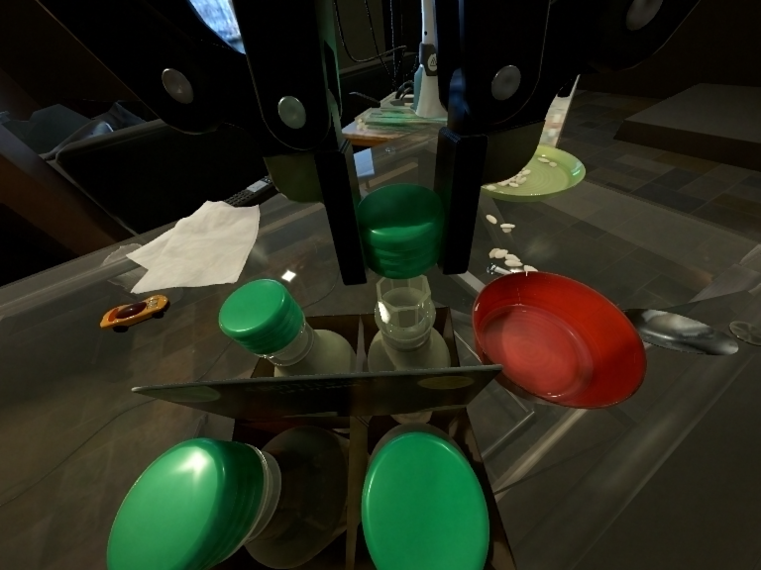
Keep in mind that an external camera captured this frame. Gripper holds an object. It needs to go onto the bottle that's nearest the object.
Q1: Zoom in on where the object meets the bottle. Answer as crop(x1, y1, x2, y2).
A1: crop(350, 190, 510, 350)
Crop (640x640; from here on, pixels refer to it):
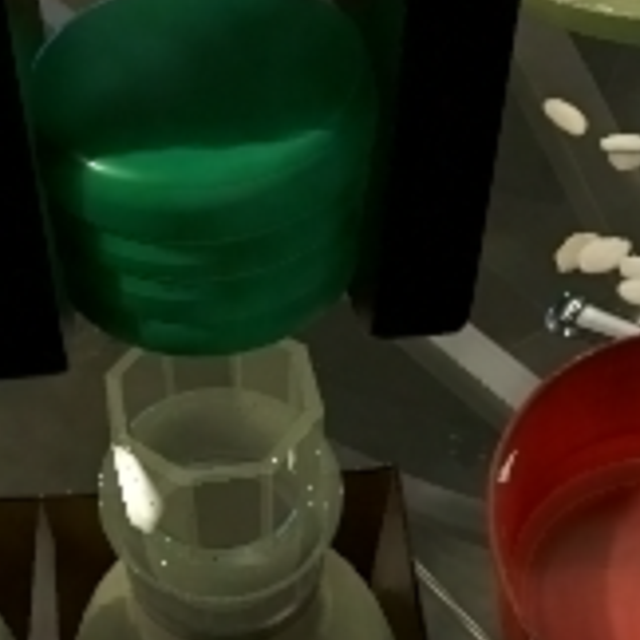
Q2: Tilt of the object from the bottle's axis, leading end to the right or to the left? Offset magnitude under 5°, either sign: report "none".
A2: none
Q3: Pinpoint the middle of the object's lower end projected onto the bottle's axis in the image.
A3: (203, 295)
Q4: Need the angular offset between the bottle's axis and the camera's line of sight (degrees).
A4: 37.6°
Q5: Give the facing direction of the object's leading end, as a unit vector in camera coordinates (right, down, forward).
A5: [0.11, 0.59, 0.80]
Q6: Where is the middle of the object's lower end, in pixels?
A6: (205, 243)
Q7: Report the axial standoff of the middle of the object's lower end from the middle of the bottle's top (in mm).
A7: 12.9 mm
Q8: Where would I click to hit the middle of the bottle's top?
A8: (210, 392)
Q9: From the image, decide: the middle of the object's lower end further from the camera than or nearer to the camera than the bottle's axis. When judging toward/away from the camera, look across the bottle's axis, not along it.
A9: Further
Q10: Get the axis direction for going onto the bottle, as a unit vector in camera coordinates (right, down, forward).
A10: [0.12, 0.62, 0.77]
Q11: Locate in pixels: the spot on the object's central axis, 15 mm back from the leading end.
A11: (196, 93)
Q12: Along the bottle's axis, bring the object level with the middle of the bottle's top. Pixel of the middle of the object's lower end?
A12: (212, 343)
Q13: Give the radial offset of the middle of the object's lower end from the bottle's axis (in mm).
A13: 6.0 mm
